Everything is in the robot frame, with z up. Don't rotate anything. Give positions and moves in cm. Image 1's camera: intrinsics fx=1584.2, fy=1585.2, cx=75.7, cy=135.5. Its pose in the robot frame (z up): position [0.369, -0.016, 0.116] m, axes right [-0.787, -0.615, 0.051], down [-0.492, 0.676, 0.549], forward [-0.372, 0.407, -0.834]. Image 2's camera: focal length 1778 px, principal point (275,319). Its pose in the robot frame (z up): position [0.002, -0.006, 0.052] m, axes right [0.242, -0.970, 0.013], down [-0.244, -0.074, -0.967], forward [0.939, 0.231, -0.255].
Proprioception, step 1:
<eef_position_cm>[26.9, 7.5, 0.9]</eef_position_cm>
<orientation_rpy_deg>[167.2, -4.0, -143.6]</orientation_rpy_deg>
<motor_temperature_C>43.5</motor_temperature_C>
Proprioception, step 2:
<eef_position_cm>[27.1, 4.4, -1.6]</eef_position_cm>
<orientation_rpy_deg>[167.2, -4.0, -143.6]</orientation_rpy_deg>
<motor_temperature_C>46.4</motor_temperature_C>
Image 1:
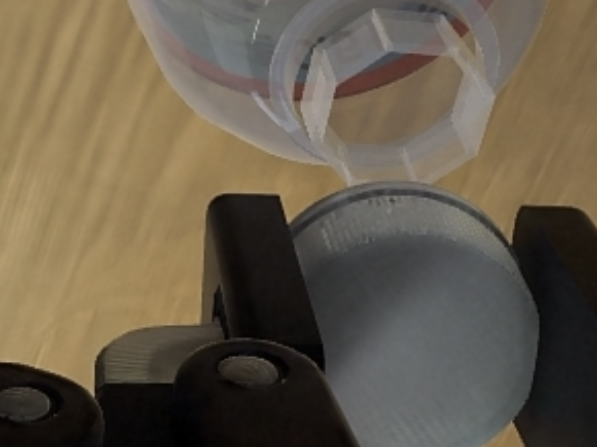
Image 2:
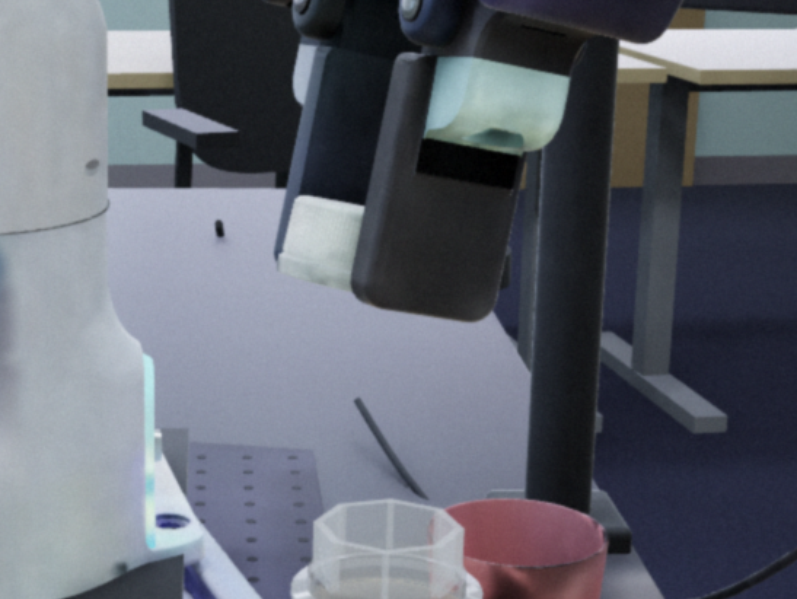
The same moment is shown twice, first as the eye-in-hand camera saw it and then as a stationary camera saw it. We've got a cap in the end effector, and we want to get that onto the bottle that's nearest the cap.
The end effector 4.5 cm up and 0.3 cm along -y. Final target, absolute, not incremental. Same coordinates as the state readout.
[27.1, 4.1, 2.9]

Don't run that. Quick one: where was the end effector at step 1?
[26.9, 7.5, 0.9]
